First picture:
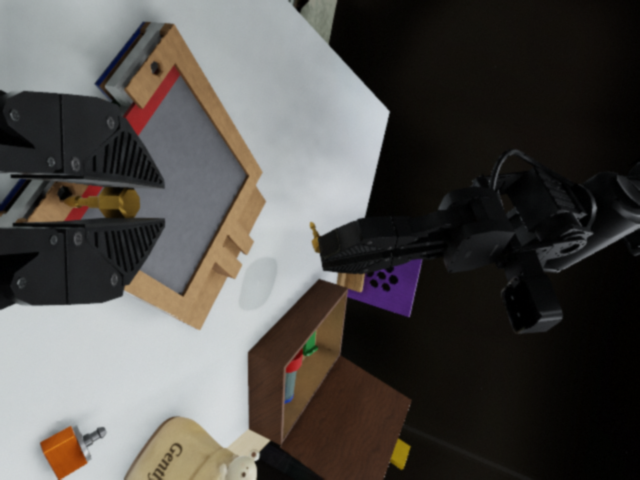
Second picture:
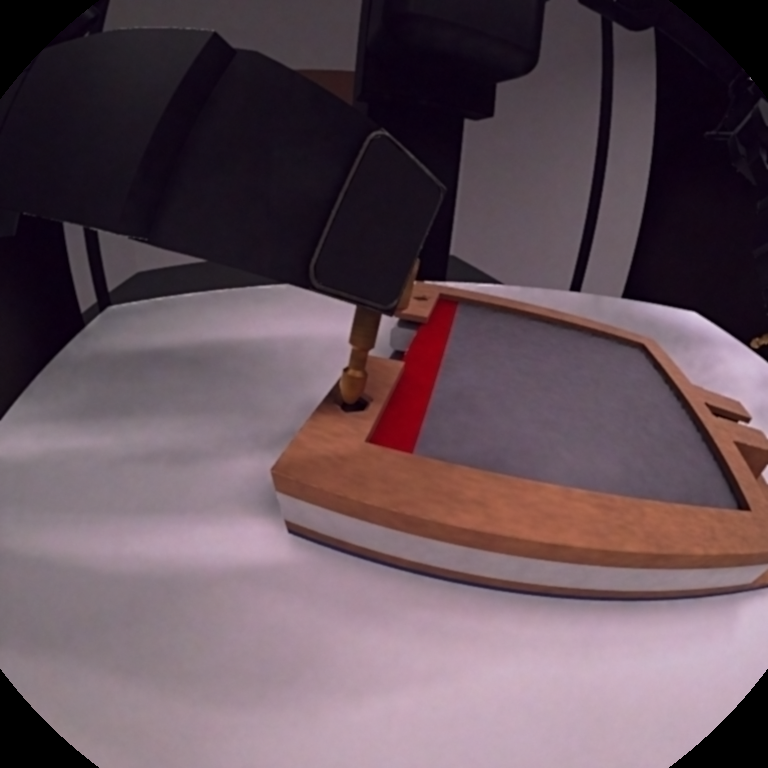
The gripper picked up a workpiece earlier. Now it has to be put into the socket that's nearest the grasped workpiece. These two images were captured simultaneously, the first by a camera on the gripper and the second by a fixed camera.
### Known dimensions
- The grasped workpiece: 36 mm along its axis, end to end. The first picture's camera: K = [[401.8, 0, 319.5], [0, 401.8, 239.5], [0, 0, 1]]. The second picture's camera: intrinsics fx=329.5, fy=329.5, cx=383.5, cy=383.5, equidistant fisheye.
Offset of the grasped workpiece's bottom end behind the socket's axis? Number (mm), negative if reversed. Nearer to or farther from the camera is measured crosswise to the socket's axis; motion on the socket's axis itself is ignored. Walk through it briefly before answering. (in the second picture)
The second picture: leading end at (349, 402), socket at (353, 400)
The first picture: leading end at (65, 201), socket at (66, 193)
Let g be the gap along the axis, d the offset away from the second picture's camera, and s the offset to the right in the second picture
s ≈ -1.1 mm
In the second picture it looks -0.4 mm out along the axis: 0.8 g + 0.6 d = -0.4
In the first picture it looks 3.8 mm across the axis (down is positive): -1.0 d - 0.08 s = 3.8
Solving: g = 2.3 mm, d = -3.7 mm
So: -3.7

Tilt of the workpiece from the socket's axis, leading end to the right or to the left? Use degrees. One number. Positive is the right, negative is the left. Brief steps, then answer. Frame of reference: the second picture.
Leading end at (349, 402)
20 mm back along its center line: (366, 320)
If it were straight, that would be at (349, 324)
The difference has a component of 17.3 px to the right
At about 4.7 px/mm, that's 17.3 / 4.7 = 3.7 mm
Its back end leans asin(3.7 / 20) = 11° that way, so its leading end points to the left
So: -11

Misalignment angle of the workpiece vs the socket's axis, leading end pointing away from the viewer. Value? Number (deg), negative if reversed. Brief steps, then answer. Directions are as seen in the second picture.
If it were straight, the workpiece would be seen about 53° from end-on
It's seen about 67° from end-on
Its back end leans 67 - 53 = 14° away from the viewer, so its leading end points toward the viewer
So: -14

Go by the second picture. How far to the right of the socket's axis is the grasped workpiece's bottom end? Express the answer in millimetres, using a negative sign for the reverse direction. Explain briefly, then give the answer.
Leading end at (349, 402), socket at (353, 400)
Gap along the axis ≈ 2.4 mm
Pushed straight in, it lands at (349, 410)
Its miss has a component of 4.3 px to the left
Scale that way ≈ 4.05 px/mm
Offset = 4.3 / 4.05 = 1.1 mm
So: -1.1

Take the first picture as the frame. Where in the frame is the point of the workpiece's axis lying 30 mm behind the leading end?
(119, 202)

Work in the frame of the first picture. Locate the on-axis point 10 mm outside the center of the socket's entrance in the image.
(79, 197)

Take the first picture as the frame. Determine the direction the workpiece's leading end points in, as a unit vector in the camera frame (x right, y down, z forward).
[-0.98, -0.03, 0.17]

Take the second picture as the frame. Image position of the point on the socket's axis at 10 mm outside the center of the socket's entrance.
(353, 366)

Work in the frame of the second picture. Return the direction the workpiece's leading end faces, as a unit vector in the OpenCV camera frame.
[-0.23, 0.92, 0.32]

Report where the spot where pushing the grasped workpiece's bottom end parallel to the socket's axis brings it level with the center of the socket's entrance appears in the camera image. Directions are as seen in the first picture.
(62, 200)

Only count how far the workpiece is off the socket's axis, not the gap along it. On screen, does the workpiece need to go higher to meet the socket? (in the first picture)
Yes
